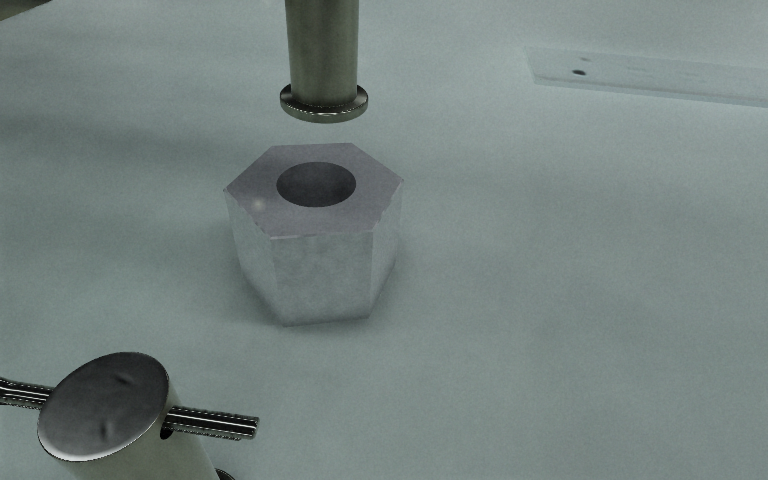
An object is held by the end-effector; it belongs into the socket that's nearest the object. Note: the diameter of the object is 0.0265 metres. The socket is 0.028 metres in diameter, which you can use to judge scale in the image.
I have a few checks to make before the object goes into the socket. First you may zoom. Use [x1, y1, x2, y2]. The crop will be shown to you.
[90, 0, 430, 340]
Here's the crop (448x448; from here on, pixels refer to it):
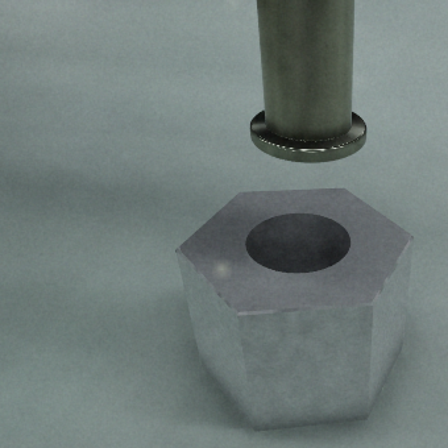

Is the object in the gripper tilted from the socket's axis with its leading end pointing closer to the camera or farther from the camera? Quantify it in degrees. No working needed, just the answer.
0 degrees

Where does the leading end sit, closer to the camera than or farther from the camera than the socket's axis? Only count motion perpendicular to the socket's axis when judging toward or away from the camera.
closer

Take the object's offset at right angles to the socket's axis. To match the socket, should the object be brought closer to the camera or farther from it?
Farther

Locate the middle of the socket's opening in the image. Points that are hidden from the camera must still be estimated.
(298, 241)

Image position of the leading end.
(309, 137)

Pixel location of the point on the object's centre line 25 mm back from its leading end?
(306, 21)

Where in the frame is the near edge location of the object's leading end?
(311, 164)

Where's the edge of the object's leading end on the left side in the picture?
(250, 136)

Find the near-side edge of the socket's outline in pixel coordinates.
(299, 273)

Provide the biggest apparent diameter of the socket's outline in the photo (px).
105 px

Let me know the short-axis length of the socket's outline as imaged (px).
60 px

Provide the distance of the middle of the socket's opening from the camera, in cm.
16.1 cm

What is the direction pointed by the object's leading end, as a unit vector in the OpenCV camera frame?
[-0.07, 0.75, 0.66]

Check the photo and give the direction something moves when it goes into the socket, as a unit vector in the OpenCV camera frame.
[-0.06, 0.74, 0.67]

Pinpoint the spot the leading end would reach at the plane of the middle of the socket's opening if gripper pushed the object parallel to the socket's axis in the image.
(312, 245)

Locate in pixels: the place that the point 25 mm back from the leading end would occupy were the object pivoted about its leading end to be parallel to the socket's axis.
(305, 21)
